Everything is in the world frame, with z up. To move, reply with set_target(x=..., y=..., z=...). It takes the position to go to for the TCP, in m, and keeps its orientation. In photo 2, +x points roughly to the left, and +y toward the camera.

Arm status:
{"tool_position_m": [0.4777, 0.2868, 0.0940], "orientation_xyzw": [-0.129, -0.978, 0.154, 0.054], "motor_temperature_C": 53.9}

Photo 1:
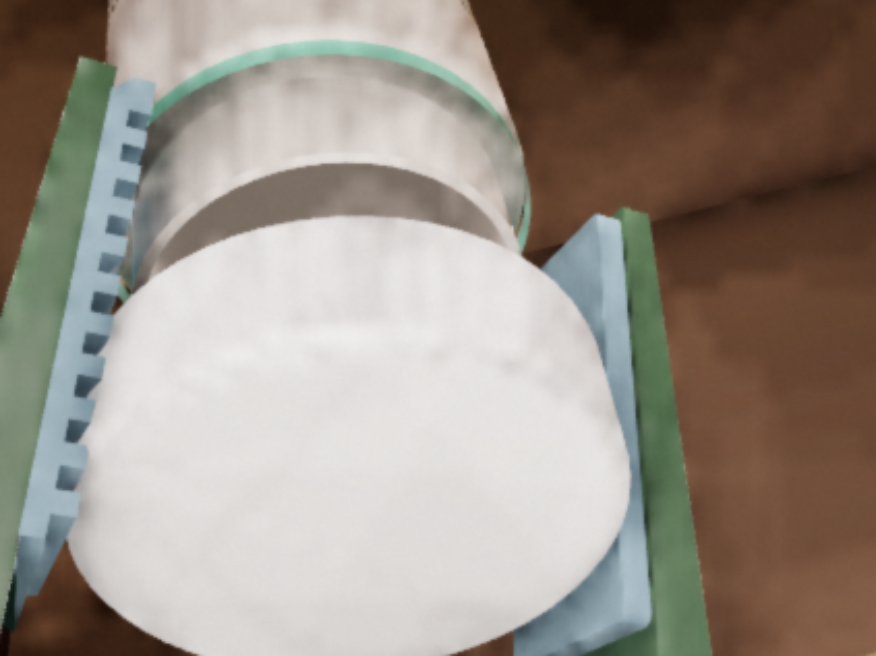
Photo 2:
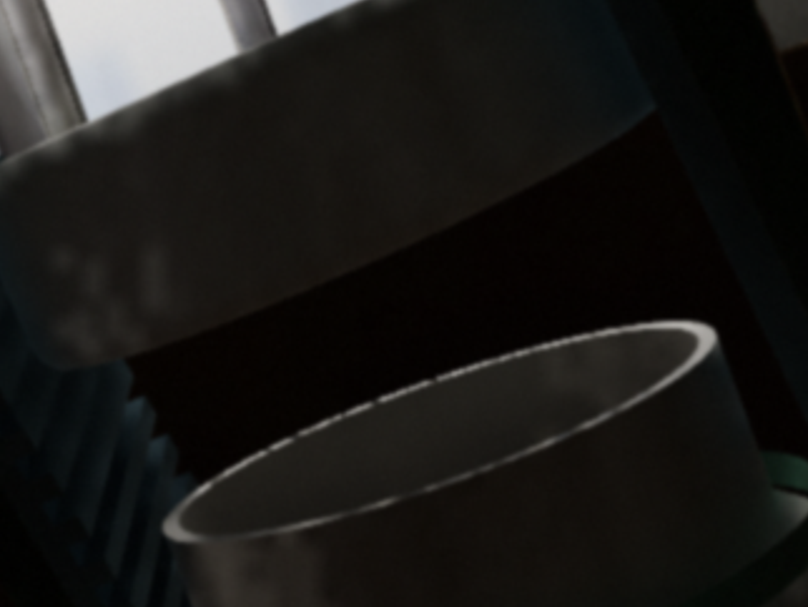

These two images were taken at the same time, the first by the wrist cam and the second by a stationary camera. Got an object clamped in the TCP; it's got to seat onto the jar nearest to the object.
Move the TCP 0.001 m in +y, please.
set_target(x=0.4777, y=0.2878, z=0.0940)

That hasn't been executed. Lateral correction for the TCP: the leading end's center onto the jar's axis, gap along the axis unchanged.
set_target(x=0.4772, y=0.2887, z=0.0940)
